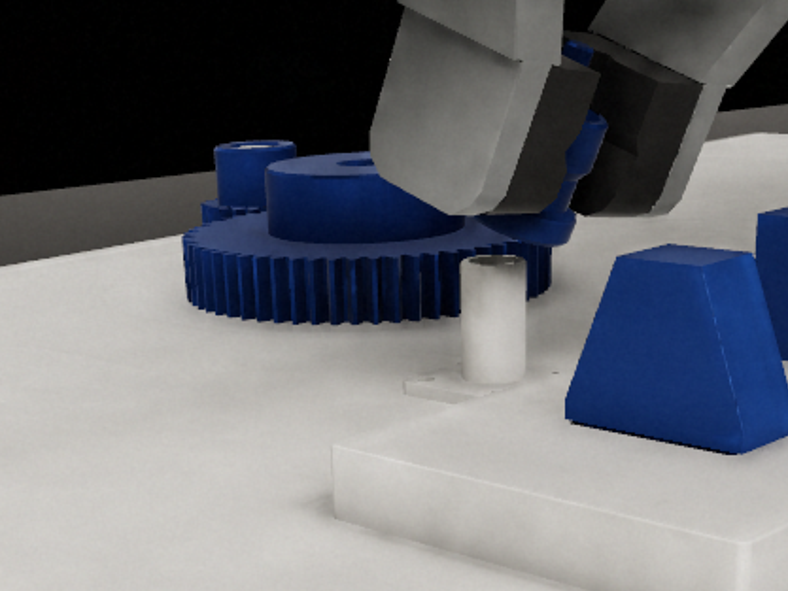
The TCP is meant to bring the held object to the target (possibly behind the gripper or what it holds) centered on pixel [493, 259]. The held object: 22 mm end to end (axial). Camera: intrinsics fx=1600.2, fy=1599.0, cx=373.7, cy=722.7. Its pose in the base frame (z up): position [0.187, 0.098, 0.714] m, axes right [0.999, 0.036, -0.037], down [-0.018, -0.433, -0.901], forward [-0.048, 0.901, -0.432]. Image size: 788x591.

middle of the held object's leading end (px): (515, 224)
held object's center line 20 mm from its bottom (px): (575, 58)

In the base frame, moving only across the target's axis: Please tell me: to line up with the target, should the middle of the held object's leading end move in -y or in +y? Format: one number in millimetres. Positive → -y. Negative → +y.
-4.5

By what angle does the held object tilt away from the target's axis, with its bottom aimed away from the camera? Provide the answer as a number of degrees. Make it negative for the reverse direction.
7
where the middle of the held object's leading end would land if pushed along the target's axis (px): (515, 265)
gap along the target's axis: 4.9 mm

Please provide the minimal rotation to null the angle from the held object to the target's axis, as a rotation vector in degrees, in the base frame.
[-8, -20, 0]

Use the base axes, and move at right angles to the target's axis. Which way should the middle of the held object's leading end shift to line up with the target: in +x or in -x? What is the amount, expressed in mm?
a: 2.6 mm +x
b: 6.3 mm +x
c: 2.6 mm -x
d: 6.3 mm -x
c
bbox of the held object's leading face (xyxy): [462, 200, 568, 248]

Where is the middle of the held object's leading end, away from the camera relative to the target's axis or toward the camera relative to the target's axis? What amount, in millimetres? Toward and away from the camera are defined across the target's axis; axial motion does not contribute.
toward, 4.4 mm
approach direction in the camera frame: [0.04, 0.90, 0.43]

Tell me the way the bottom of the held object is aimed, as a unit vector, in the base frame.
[-0.34, 0.13, -0.93]
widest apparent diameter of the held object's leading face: 112 px
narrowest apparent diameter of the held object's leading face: 30 px
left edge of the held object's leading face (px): (462, 206)

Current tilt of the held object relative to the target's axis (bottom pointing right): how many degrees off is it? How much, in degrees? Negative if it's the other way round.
-20

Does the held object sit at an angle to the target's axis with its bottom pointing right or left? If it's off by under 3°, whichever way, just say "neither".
left
